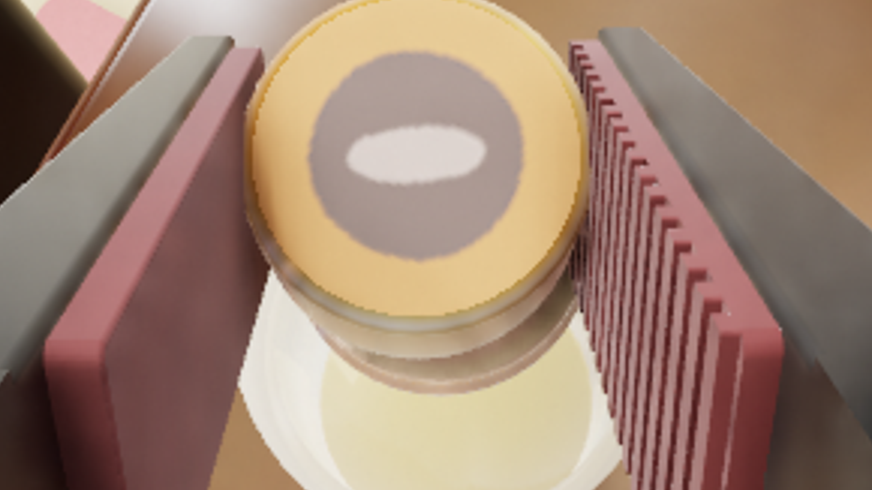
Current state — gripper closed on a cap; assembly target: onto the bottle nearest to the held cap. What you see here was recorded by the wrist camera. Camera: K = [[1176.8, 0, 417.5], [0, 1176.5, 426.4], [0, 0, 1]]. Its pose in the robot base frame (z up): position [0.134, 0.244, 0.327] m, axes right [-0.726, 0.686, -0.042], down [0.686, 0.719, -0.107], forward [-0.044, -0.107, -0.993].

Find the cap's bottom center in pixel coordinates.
[418, 198]

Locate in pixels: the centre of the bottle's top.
[439, 232]

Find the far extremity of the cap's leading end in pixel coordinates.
[400, 42]

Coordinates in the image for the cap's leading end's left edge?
[256, 216]

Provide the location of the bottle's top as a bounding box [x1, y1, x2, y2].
[292, 90, 588, 379]

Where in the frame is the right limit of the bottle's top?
[589, 215]

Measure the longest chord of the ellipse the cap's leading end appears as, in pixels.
325

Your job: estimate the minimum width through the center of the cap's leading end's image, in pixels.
314

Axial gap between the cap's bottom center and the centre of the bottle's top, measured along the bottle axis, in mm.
12.9 mm

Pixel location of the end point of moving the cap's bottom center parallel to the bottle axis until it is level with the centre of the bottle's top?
[423, 233]

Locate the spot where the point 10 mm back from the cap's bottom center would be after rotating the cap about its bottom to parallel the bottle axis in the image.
[413, 165]

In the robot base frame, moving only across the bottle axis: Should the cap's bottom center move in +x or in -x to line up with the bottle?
-x

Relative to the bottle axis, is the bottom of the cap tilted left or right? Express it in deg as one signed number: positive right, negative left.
-2

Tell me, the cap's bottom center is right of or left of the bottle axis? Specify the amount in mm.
1.9 mm left

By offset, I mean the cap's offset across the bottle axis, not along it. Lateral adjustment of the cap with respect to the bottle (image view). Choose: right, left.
Right

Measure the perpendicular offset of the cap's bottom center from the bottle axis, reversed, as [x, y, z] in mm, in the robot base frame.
[-1.4, 1.2, 0.0]

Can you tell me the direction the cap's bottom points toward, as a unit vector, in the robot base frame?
[0.01, -0.03, -1.00]

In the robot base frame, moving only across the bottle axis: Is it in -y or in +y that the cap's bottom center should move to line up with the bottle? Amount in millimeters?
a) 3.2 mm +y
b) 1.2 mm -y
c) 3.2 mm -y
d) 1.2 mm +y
d
